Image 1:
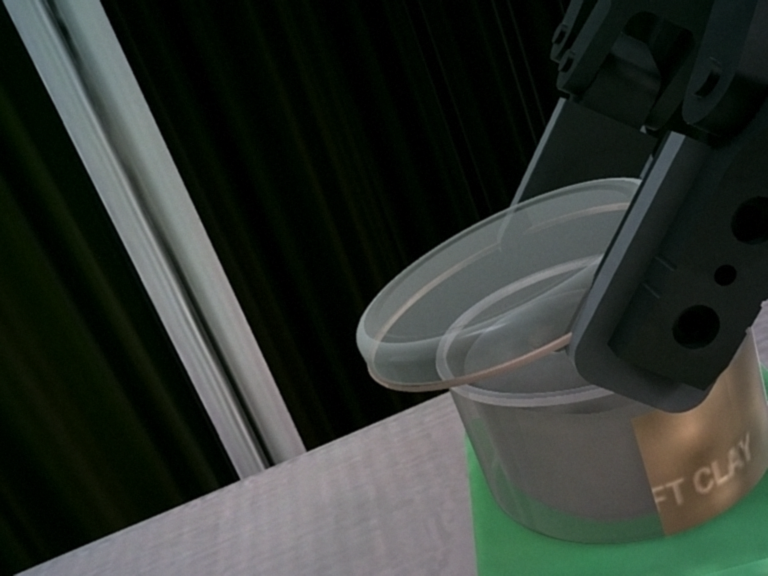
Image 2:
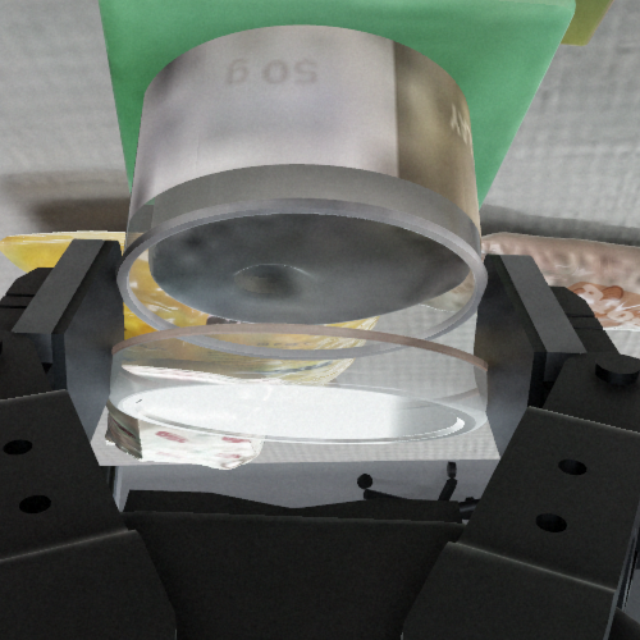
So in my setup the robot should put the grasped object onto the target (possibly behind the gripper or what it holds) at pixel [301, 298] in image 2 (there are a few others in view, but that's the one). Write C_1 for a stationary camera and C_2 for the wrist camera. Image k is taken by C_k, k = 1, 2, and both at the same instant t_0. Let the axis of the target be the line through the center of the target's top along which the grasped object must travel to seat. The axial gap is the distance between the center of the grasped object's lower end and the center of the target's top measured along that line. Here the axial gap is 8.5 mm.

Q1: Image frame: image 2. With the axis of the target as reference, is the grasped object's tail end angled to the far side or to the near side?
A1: Far side
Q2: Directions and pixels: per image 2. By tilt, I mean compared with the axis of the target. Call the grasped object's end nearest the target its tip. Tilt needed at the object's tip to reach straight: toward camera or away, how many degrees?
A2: Away, 8°
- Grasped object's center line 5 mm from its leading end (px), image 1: (504, 269)
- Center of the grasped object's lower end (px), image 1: (515, 291)
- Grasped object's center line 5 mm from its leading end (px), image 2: (299, 400)
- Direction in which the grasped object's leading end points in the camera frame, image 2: [0.05, -0.95, 0.31]
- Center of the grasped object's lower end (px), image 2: (301, 370)
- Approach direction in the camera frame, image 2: [0.01, -0.90, 0.44]
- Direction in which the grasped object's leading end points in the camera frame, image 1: [0.47, 0.84, 0.26]
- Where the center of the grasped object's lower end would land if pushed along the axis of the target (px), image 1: (528, 330)
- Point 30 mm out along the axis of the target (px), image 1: (535, 166)
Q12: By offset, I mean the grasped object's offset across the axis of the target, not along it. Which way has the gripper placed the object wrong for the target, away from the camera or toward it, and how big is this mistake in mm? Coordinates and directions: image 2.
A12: Away from the camera, 10.3 mm.
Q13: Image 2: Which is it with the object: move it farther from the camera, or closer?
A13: Move it closer to the camera, 10.3 mm.
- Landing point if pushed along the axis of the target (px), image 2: (302, 323)
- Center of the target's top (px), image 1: (579, 312)
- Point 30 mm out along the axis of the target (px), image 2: (299, 485)
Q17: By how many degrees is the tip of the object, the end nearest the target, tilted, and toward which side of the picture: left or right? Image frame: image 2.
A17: 2° to the right
